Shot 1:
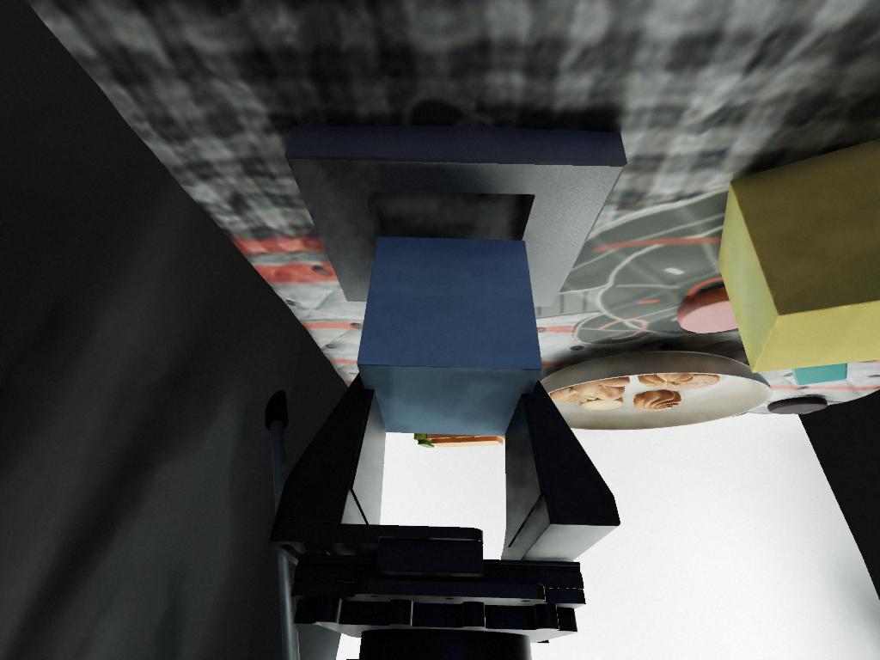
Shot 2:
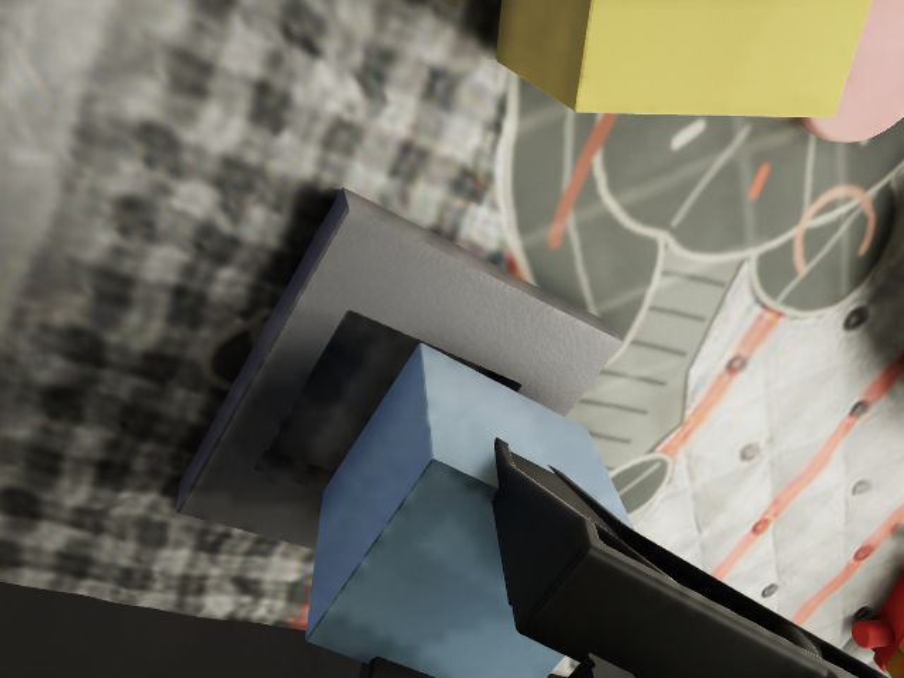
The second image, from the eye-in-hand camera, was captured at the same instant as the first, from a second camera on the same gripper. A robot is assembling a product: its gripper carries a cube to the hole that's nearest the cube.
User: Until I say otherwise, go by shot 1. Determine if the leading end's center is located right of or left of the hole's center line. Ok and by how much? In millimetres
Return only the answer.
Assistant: Right, 1 mm

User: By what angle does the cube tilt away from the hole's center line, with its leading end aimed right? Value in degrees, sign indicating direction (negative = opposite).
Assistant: -0.3

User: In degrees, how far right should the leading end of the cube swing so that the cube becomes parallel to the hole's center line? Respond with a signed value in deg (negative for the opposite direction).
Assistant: 0.3

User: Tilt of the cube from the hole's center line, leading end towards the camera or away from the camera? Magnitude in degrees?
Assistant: Away, 9.8°

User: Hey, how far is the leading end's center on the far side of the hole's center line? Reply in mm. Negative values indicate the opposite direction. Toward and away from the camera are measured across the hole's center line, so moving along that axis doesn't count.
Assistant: 21

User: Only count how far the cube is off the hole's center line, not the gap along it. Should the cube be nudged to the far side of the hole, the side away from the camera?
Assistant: No

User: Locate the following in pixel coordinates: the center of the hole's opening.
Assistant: [448, 245]

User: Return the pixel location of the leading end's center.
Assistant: [448, 287]

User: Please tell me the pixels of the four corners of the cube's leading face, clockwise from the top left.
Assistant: [377, 235], [525, 239], [503, 326], [390, 323]

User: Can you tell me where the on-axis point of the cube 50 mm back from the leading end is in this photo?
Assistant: [447, 384]

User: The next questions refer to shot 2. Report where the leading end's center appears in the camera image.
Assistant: [454, 460]

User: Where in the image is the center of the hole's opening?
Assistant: [390, 426]

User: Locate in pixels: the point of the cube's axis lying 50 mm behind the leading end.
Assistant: [472, 573]

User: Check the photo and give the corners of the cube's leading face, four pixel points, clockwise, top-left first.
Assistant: [420, 340], [588, 428], [484, 562], [322, 492]

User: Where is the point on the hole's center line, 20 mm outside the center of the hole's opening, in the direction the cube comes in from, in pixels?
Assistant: [400, 468]

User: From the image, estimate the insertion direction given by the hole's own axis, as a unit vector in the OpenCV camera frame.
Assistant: [-0.22, -0.49, 0.84]

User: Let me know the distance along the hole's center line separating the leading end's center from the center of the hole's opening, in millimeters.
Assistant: 8 mm

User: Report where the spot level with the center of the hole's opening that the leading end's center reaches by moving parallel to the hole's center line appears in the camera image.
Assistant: [449, 445]

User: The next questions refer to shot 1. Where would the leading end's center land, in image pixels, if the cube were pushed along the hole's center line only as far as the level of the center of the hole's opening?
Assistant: [449, 273]

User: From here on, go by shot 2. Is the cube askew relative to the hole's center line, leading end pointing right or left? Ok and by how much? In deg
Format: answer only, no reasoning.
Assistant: Right, 6.7°

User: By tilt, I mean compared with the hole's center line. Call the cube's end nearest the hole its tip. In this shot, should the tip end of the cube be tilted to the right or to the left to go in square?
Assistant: It should be tilted to the left.
